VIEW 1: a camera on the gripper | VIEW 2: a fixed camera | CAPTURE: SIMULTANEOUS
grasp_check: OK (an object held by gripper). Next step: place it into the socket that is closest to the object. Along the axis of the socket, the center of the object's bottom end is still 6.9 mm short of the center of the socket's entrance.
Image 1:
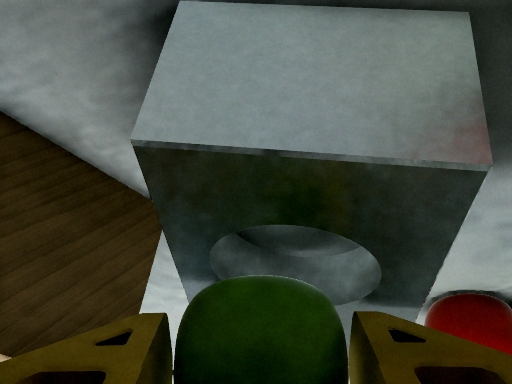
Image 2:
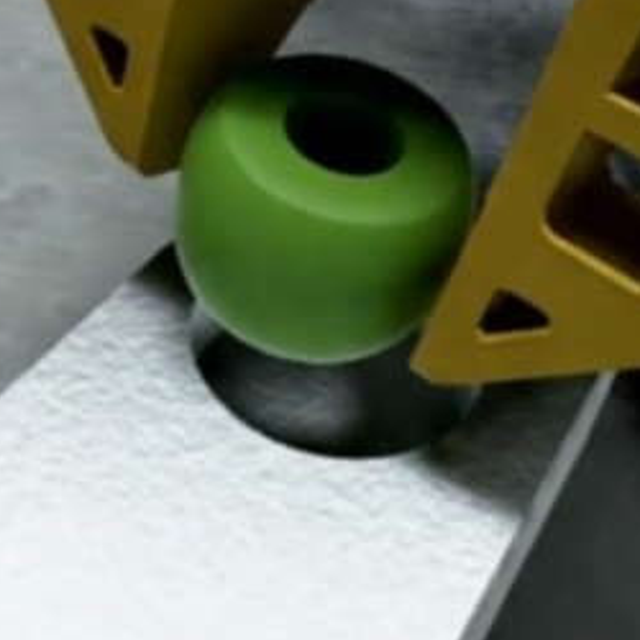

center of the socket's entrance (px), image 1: [293, 271]
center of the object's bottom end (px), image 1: [260, 304]
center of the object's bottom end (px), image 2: [299, 270]
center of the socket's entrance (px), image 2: [336, 335]
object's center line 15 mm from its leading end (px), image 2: [332, 167]
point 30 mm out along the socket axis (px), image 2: [379, 108]
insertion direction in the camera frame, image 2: [-0.05, 0.78, 0.62]
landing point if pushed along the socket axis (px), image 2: [292, 315]
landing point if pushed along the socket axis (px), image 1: [265, 269]
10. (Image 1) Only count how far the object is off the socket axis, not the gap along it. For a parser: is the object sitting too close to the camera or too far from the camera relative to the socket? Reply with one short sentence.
It is too far from the camera.
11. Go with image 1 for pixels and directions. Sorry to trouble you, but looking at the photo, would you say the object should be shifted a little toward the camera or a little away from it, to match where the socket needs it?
toward
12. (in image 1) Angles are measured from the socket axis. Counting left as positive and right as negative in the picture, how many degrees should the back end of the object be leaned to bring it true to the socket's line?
7.6°
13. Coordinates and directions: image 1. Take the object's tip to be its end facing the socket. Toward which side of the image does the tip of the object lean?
Left
